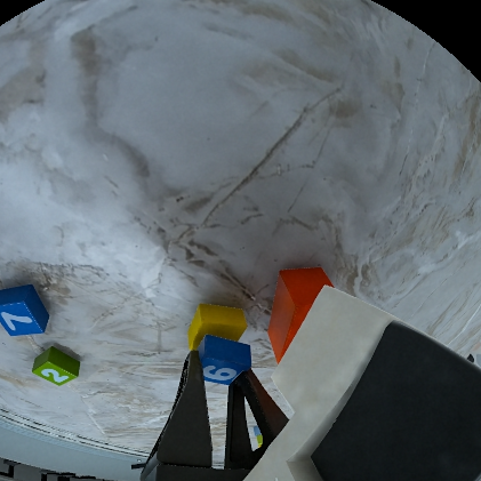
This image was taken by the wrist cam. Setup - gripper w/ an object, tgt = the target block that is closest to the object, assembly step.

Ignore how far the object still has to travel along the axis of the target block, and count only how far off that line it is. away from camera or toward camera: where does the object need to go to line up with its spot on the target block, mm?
toward camera, 3.2 mm
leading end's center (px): (219, 351)
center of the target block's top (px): (217, 339)
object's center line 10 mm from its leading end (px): (219, 365)
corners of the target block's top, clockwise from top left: (201, 321), (248, 327), (230, 353), (188, 350)
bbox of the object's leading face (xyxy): [190, 332, 251, 366]
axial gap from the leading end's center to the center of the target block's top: 6.4 mm
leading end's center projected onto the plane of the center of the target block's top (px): (218, 342)
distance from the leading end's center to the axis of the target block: 3.2 mm
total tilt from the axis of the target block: 9.6°
